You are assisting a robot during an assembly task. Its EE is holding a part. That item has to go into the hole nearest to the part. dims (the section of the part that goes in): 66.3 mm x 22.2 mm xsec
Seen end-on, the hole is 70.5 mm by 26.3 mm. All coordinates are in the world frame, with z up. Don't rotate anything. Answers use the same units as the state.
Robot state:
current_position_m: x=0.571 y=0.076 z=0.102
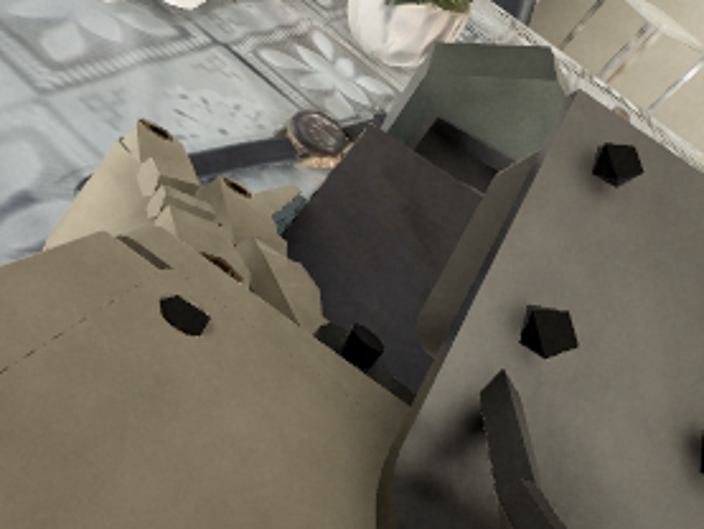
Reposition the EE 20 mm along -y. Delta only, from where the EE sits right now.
x=0.000 y=-0.020 z=0.000
